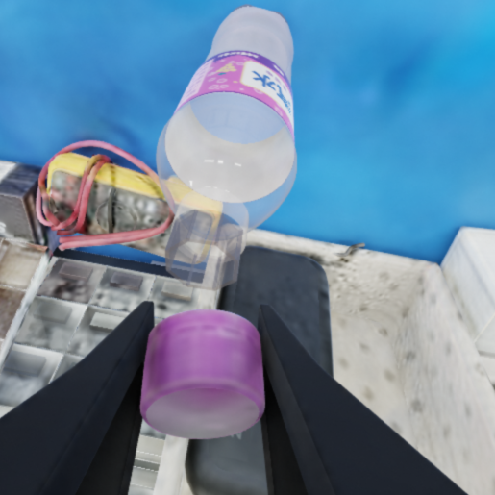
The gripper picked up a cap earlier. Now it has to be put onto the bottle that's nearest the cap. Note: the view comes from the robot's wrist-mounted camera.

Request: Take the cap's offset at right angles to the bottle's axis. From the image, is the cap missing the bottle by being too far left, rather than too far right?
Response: No
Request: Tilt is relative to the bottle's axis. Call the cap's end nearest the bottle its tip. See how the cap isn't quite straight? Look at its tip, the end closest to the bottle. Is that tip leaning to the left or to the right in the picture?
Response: Left
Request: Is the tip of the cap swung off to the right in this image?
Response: No.
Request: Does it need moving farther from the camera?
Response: No.
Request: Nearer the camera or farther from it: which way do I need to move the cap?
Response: Nearer the camera.
